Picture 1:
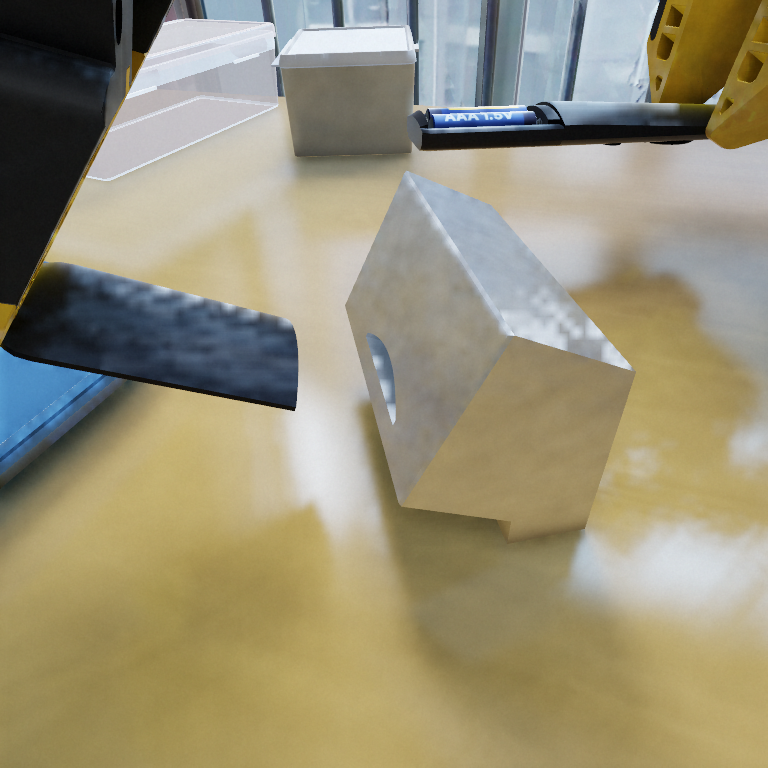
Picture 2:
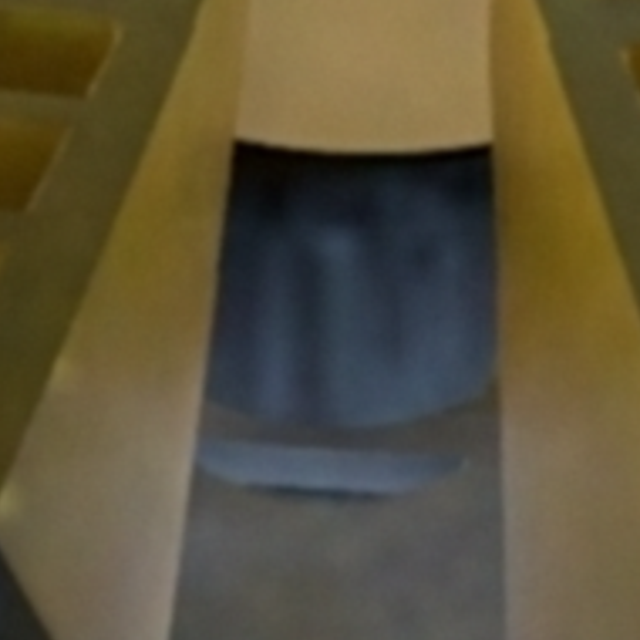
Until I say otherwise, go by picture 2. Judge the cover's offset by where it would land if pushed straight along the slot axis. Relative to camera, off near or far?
Far
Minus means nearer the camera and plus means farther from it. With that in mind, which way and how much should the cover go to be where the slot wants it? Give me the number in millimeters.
-2.1 mm
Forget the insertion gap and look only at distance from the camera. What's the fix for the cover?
Move it toward the camera.
